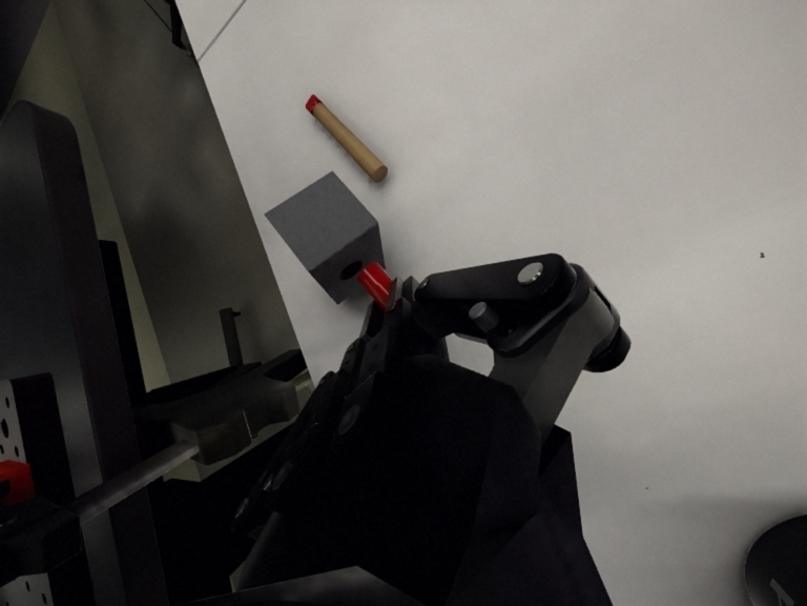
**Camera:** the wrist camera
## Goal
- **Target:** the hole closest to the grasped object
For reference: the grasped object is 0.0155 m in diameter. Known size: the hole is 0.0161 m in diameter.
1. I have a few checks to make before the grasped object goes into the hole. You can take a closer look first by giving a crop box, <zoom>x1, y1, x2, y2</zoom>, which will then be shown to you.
<zoom>290, 200, 400, 310</zoom>
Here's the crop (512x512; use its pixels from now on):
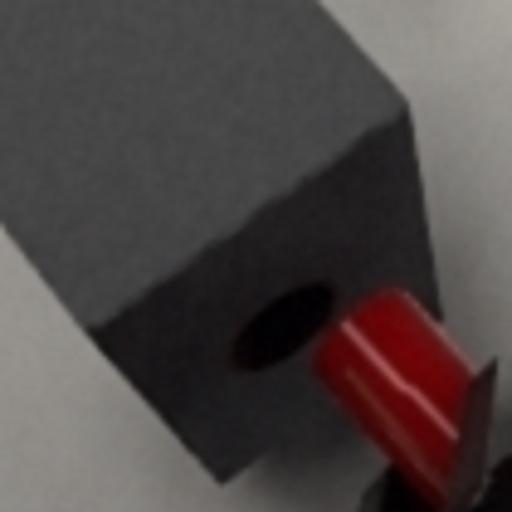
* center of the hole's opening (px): (283, 329)
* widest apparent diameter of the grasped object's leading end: 122 px
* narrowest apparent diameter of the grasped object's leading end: 41 px
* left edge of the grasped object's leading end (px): (313, 370)
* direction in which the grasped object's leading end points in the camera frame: [-0.64, -0.75, 0.16]
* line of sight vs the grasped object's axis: 70.6°
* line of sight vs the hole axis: 65.5°
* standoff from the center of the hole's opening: 8 mm
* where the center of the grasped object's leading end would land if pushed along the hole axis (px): (322, 286)
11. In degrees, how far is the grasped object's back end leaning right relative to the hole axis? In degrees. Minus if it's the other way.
0.5
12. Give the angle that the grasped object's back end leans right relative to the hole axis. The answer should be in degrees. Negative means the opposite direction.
0.5
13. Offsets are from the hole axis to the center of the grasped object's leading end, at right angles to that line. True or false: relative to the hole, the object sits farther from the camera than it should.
False
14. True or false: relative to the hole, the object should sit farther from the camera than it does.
True
